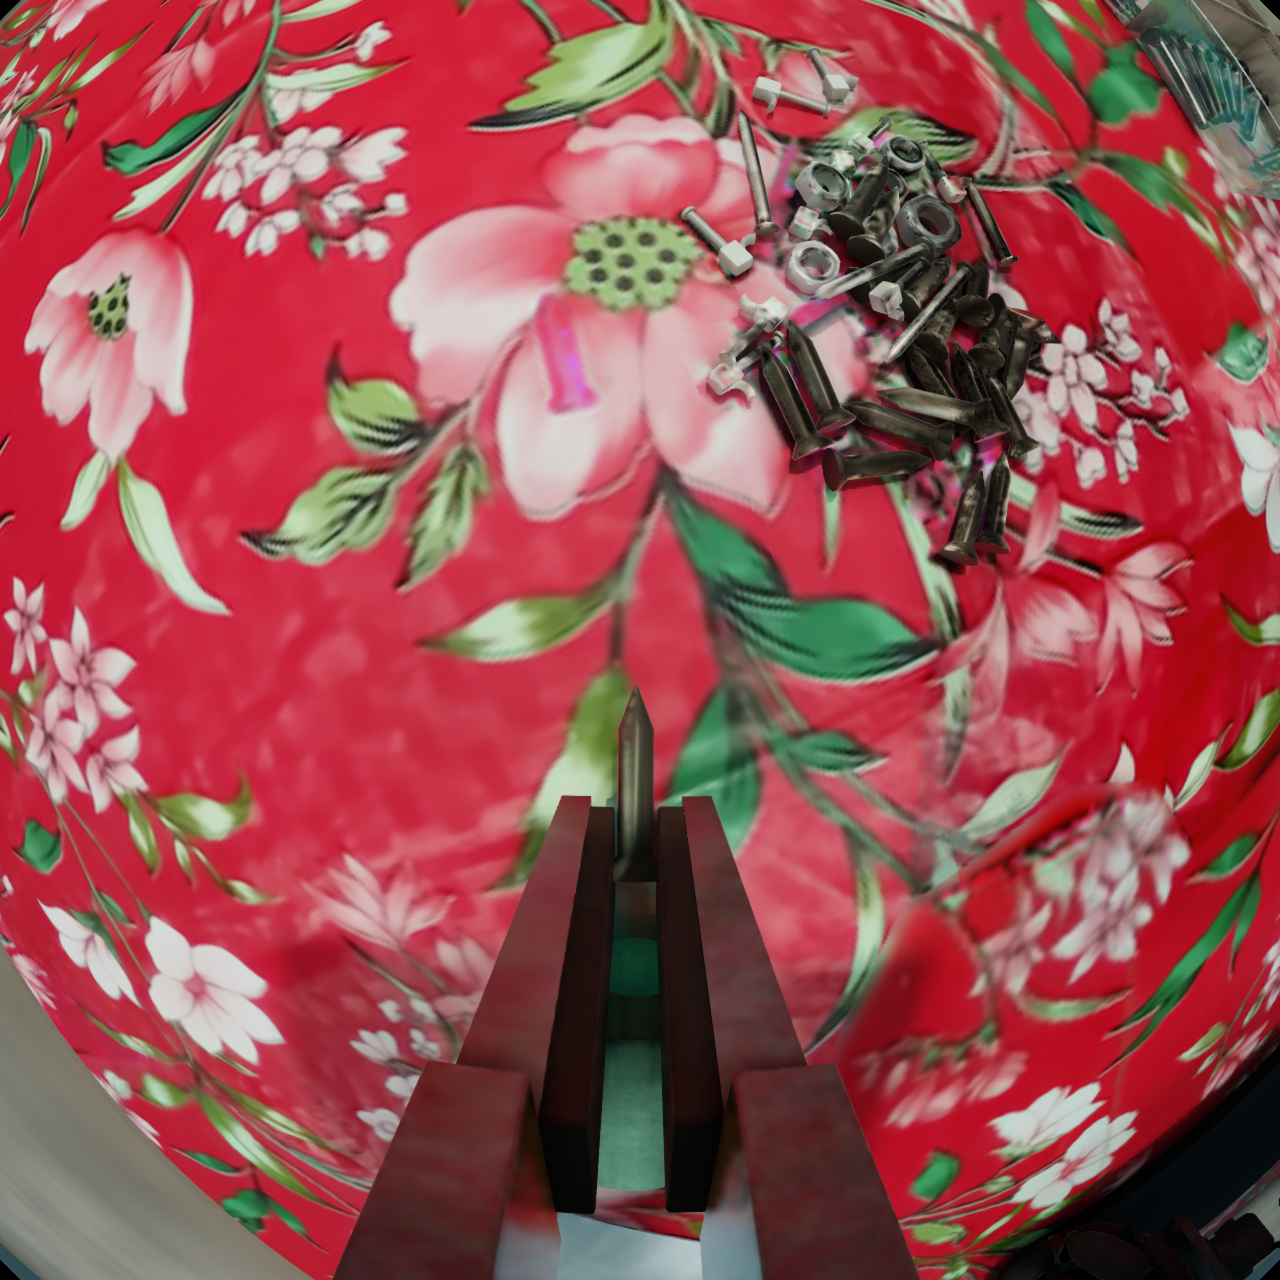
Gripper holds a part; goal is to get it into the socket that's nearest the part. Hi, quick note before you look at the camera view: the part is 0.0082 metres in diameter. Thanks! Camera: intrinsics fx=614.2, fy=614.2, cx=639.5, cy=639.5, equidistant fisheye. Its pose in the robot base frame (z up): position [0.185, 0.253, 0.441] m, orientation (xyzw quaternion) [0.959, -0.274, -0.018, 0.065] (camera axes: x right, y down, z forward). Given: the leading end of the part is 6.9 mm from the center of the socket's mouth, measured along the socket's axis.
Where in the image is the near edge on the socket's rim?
[635, 996]
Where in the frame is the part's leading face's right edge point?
[668, 877]
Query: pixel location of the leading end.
[635, 877]
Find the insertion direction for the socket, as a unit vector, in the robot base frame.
[-0.54, -0.84, 0.00]
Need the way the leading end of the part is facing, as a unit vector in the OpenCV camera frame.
[0.00, 0.97, -0.22]
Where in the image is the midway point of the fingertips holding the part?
[635, 854]
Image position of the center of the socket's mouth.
[635, 965]
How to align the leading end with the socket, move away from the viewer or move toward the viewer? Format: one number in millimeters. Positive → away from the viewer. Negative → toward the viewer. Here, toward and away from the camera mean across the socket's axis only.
-9
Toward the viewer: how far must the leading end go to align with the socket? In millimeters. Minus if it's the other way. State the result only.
9
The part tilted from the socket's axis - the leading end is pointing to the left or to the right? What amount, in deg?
Right, 0.9°
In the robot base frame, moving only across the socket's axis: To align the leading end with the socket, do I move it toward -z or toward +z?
+z
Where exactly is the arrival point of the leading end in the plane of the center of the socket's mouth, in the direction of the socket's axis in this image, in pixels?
[635, 922]
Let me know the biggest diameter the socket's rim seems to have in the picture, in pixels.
100 px
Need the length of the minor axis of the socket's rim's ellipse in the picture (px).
58 px
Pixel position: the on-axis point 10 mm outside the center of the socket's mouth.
[637, 894]
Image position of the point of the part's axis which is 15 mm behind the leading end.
[635, 758]
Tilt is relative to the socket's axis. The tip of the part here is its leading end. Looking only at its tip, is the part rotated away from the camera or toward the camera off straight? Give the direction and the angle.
Toward the camera, 20.6°
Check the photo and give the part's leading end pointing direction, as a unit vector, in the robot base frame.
[-0.49, -0.79, 0.35]
